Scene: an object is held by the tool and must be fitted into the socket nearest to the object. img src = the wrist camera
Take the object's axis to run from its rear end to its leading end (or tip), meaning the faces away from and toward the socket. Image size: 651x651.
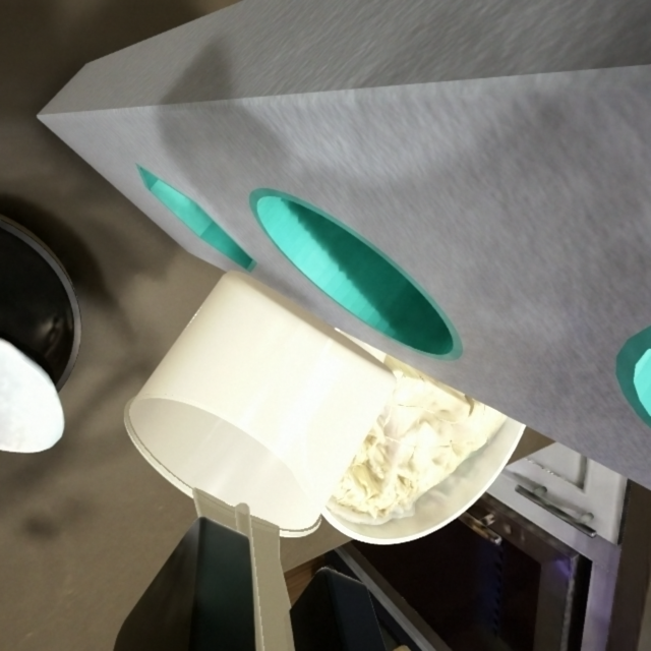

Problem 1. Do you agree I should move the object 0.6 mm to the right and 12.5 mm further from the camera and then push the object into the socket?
No. That move goes the wrong way. Swing the object's rear end 5° to the left and 11° nearer to the camera, pivoting on its leading end. Move the object 0.6 mm to the right and 12.5 mm nearer to the camera. Then slide it straight in.
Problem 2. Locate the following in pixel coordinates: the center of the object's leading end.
(316, 321)
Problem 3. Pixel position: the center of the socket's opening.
(350, 281)
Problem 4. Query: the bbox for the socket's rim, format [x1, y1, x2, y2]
[257, 196, 453, 354]
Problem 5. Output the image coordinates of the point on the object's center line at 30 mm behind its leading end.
(242, 434)
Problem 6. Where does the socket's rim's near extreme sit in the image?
(375, 251)
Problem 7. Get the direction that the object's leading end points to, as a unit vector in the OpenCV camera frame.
[0.55, -0.84, -0.05]
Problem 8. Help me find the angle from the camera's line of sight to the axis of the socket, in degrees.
76°
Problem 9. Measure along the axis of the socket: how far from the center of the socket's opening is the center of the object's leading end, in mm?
8.6 mm
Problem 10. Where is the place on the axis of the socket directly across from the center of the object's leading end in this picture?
(324, 315)
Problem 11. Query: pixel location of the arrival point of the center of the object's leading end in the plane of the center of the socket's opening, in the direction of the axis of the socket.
(340, 290)
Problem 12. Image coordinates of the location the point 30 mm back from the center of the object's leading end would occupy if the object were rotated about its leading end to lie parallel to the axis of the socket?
(229, 432)
